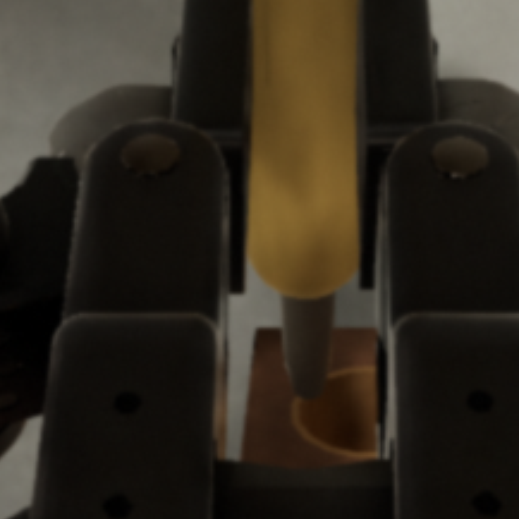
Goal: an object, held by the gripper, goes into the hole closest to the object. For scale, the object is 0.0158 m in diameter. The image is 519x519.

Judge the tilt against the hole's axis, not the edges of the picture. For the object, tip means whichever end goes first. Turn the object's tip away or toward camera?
toward
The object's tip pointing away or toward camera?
away
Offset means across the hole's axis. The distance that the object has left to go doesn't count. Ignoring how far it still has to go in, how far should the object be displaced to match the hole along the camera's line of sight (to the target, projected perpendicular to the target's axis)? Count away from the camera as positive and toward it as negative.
-2.5 mm
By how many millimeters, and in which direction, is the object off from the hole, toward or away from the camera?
2.5 mm away from the camera
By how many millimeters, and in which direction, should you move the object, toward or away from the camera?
2.5 mm toward the camera
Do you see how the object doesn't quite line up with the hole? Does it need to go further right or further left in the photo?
It needs to go further right.
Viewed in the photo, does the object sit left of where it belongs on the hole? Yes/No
Yes
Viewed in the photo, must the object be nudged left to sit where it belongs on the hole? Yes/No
No
